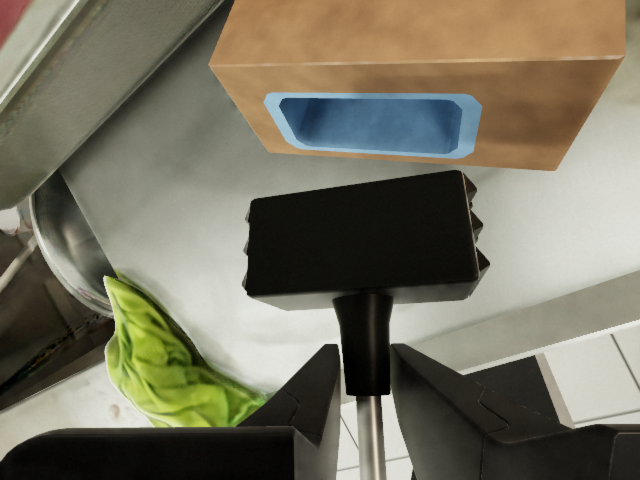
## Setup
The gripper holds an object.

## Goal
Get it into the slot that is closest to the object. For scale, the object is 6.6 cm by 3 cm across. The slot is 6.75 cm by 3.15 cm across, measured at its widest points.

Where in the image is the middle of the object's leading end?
[357, 203]
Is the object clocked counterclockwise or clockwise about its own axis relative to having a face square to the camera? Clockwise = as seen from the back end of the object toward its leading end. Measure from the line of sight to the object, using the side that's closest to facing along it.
Counterclockwise
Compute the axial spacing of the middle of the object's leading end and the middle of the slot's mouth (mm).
39.6 mm
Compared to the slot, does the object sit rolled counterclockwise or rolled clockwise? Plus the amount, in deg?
0 degrees
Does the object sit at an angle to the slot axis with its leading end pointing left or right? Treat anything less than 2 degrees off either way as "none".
Left
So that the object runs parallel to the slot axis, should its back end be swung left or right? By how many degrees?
Left, 15 degrees
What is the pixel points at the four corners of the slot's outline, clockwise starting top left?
[274, 97], [463, 99], [456, 154], [300, 145]
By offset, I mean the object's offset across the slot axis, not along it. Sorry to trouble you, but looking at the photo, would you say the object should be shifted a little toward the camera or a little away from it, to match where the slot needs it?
away
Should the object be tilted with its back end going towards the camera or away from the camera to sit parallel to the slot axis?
Away
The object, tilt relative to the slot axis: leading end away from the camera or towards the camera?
Away
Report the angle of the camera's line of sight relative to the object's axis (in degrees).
66 degrees
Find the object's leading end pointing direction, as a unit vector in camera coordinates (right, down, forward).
[-0.02, -0.95, 0.32]
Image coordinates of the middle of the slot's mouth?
[367, 126]
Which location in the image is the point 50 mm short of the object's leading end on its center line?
[367, 374]
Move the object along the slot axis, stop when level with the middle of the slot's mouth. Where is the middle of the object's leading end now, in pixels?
[381, 100]
